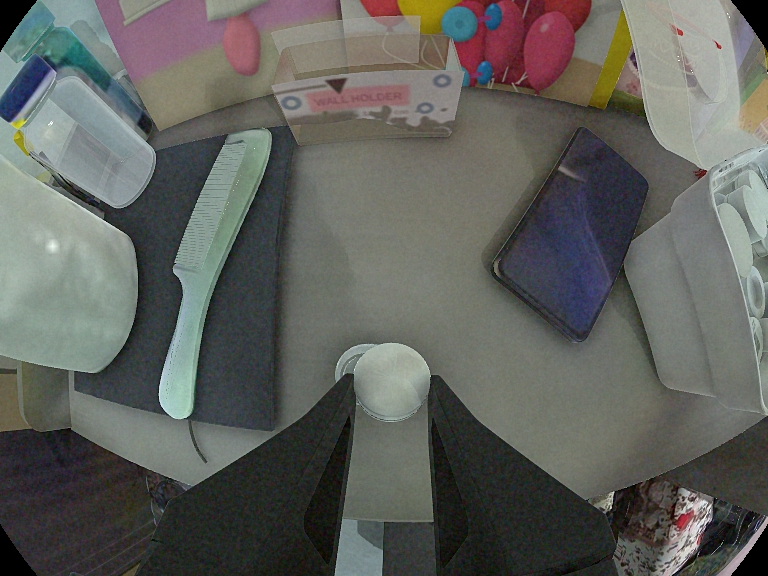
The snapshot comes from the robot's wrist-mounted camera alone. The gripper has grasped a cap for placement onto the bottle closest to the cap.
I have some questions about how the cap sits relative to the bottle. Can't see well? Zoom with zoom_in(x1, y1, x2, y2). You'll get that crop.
zoom_in(300, 320, 470, 490)
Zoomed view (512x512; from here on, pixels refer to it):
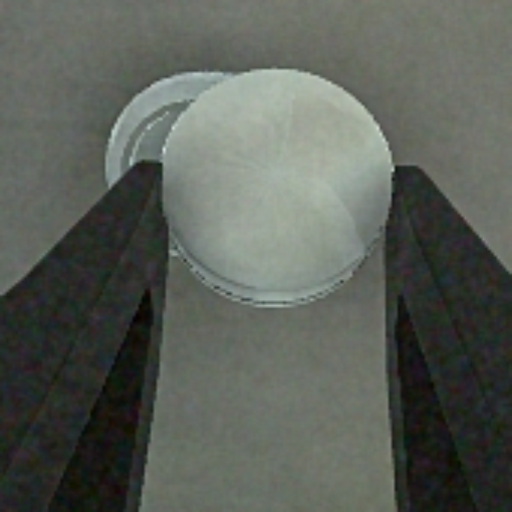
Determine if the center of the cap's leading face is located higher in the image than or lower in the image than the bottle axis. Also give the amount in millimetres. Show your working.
Leading end at (273, 199), bottle at (193, 173)
Gap along the axis ≈ 14.8 mm
Pushed straight on, it lands at (276, 186)
Its miss has a component of 11.8 px toward the bottom of the picture
Scale that way ≈ 6.97 px/mm
Offset = 11.8 / 6.97 = 1.7 mm
Answer: lower, 1.7 mm
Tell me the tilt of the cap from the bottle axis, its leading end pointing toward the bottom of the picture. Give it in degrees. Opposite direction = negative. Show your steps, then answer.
Leading end at (273, 199)
10 mm back along its center line: (276, 179)
If it were straight, that would be at (271, 210)
The difference has a component of 30.0 px toward the top of the picture
At about 8.54 px/mm, that's 30.0 / 8.54 = 3.5 mm
Its tail end leans asin(3.5 / 10) = 20° that way, so its leading end points toward the bottom of the picture
Answer: 20
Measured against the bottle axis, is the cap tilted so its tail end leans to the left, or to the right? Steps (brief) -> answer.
Leading end at (273, 199)
10 mm back along its center line: (276, 179)
If it were straight, that would be at (271, 210)
The difference has a component of 4.6 px to the right
At about 8.74 px/mm, that's 4.6 / 8.74 = 0.5 mm
Its tail end leans asin(0.5 / 10) = 3° that way, so its leading end points to the left
Answer: right
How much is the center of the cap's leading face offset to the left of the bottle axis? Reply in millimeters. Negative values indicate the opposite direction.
-11.7
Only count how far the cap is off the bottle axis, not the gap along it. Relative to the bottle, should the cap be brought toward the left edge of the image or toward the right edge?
It should be brought toward the left edge.
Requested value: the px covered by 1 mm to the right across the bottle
7.0
